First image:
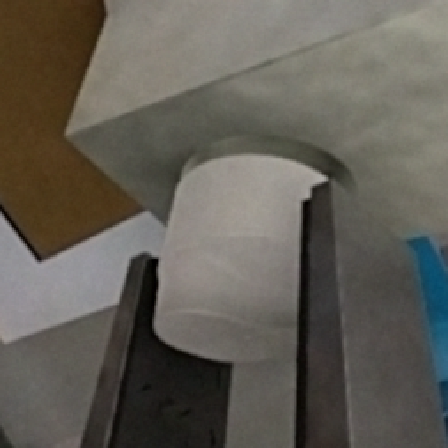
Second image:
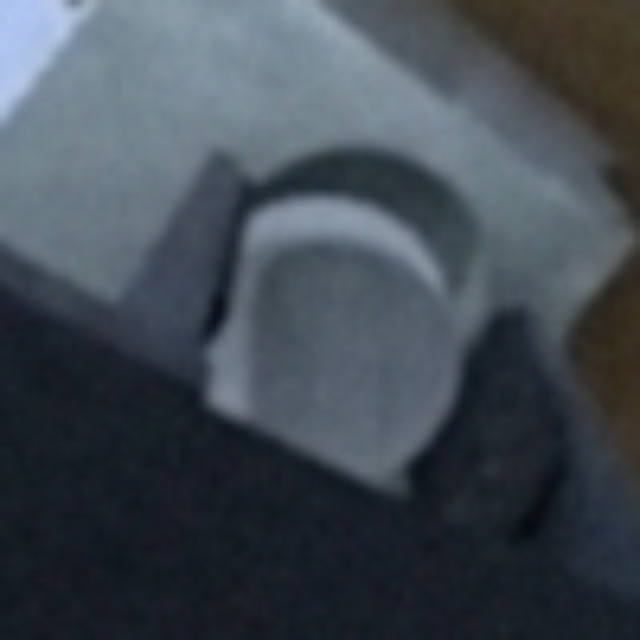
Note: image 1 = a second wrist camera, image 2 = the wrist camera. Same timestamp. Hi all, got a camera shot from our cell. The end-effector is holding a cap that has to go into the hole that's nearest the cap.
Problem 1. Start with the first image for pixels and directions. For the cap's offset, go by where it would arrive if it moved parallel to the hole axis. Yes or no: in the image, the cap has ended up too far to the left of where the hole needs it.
Yes
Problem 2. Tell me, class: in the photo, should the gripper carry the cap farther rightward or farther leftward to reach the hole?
It should carry it farther rightward.
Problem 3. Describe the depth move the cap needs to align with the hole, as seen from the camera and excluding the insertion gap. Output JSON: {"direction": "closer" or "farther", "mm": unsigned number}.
{"direction": "farther", "mm": 5}
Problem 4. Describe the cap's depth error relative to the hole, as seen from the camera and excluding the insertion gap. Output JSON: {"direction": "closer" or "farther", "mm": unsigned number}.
{"direction": "closer", "mm": 5}
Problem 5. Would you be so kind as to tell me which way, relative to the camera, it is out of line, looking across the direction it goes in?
Toward the camera
